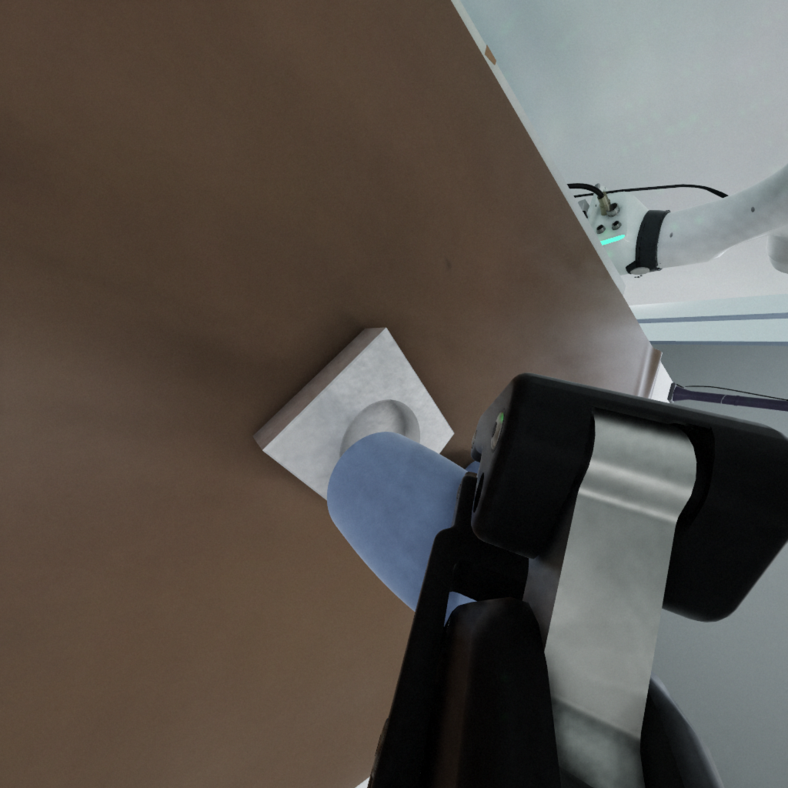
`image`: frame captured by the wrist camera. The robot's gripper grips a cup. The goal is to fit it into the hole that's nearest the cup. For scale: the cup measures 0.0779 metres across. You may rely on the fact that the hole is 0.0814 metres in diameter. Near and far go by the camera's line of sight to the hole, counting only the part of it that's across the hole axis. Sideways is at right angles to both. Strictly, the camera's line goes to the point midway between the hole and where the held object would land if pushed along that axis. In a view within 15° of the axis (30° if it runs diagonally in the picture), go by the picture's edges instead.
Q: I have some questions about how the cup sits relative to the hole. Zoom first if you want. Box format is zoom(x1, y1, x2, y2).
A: zoom(190, 290, 490, 590)
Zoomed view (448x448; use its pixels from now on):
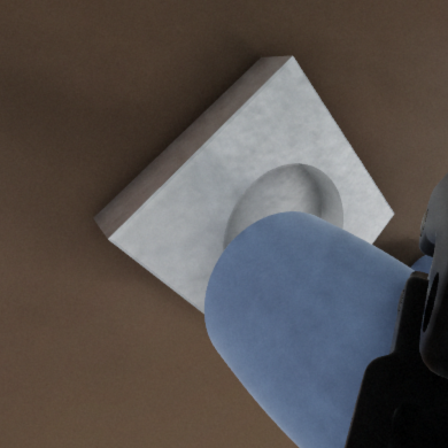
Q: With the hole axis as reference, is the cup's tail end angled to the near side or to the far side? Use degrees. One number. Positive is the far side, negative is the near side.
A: -7
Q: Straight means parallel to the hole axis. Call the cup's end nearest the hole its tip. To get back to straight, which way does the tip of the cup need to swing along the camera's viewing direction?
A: Toward the camera
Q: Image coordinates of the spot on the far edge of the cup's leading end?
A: [335, 321]
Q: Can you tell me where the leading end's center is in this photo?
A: [283, 291]
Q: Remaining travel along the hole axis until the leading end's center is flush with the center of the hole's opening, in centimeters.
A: 3.02 cm
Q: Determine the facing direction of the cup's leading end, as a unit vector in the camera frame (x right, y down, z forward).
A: [-0.51, -0.09, 0.86]
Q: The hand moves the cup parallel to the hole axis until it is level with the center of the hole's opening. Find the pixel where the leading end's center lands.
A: [252, 267]
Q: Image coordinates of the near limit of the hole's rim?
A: [238, 199]
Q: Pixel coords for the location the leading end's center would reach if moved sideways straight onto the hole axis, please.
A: [322, 252]
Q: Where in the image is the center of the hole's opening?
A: [289, 234]
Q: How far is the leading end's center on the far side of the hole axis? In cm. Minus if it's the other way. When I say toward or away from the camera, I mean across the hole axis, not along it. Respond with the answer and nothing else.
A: -0.98
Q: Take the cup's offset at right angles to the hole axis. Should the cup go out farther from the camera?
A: Yes
